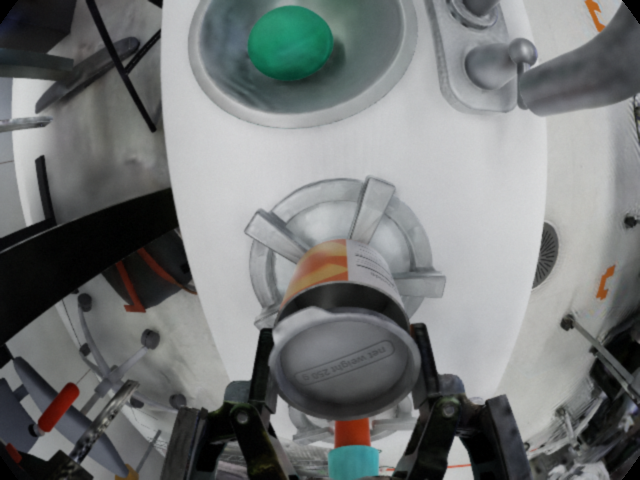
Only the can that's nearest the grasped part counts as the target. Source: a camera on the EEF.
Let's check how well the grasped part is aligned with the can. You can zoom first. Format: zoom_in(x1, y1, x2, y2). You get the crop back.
zoom_in(240, 200, 490, 450)
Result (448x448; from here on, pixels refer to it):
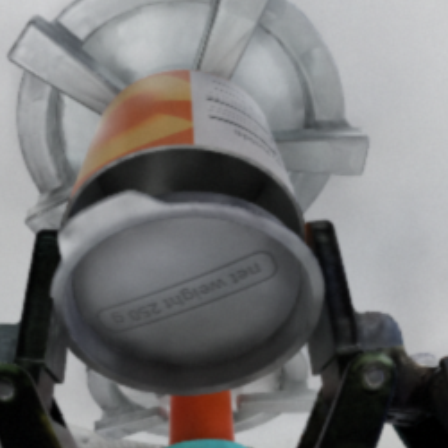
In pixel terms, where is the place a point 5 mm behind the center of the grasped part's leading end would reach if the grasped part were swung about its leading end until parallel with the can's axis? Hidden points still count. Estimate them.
[187, 306]
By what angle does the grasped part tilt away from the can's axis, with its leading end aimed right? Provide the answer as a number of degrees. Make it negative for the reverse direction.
-1
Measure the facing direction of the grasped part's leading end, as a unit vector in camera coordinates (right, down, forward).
[0.06, -0.27, 0.96]
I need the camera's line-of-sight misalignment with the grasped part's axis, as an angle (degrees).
42
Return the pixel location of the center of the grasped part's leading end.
[187, 292]
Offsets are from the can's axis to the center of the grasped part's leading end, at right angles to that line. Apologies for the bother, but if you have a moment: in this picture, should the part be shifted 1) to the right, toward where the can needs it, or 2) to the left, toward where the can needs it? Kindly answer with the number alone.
2
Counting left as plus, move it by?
1.1 mm
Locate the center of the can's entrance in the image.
[182, 253]
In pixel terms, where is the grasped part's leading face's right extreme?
[304, 285]
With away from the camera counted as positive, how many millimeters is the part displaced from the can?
6.2 mm
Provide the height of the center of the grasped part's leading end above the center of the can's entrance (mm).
8.4
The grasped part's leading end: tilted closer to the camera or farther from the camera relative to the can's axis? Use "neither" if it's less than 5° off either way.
neither
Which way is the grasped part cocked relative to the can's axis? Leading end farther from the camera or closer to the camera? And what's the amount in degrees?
2° farther
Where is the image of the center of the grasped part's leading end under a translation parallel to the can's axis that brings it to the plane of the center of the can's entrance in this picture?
[187, 270]
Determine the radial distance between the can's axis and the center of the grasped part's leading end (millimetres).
6.3
